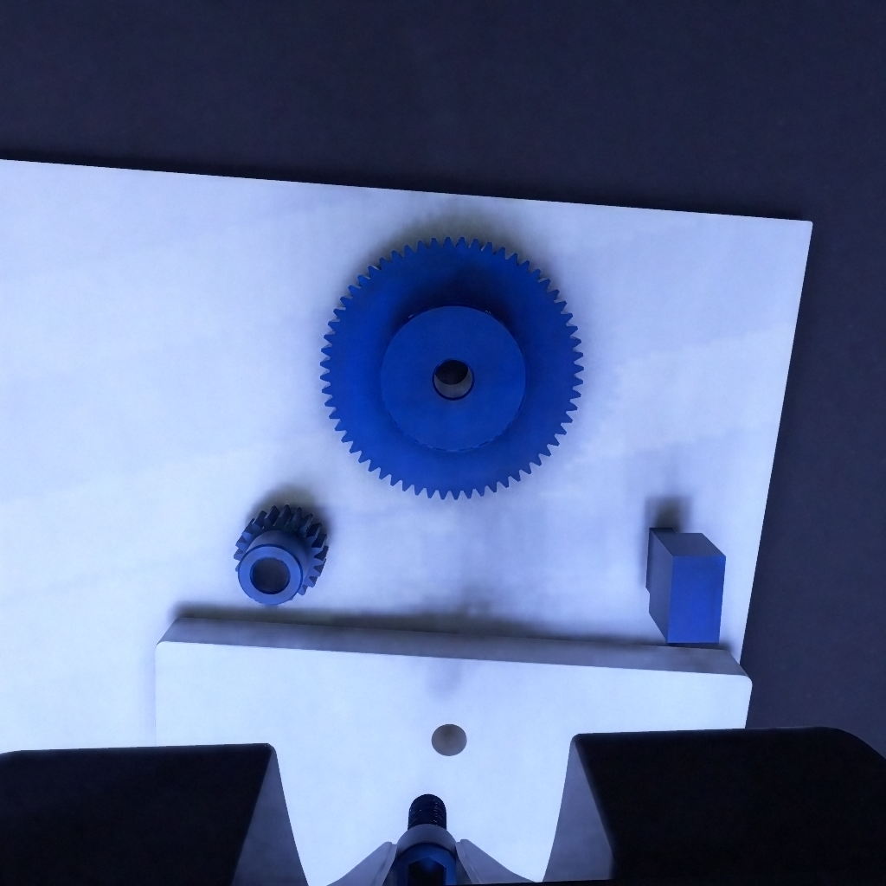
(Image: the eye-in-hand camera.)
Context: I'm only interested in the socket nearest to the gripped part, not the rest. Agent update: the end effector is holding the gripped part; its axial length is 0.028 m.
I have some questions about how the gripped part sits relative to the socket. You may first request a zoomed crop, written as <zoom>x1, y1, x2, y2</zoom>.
<zoom>240, 606, 520, 886</zoom>
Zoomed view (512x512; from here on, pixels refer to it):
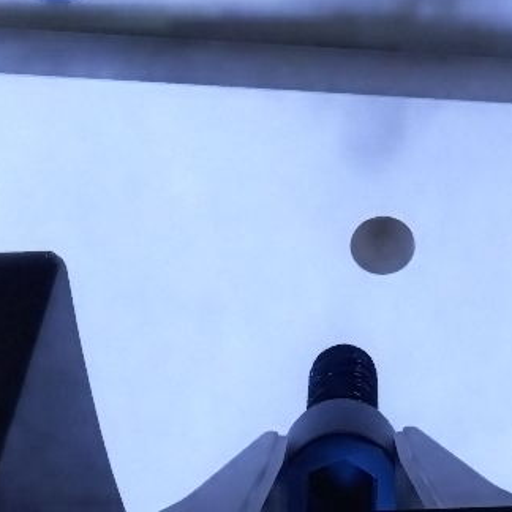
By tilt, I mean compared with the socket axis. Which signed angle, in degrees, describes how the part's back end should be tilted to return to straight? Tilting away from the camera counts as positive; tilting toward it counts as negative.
+15°
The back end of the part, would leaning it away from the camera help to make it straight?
Yes
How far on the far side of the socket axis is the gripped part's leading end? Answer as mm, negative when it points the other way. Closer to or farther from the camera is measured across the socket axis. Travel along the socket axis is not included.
-3.3
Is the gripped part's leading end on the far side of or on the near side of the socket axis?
Near side
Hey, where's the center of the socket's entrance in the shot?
[382, 245]
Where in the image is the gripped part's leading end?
[343, 376]
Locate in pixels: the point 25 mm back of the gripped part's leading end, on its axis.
[341, 481]
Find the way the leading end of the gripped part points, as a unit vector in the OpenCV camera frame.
[-0.01, 0.05, 1.00]
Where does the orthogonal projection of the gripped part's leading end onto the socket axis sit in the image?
[388, 399]
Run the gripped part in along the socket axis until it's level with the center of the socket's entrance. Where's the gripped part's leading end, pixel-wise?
[344, 225]
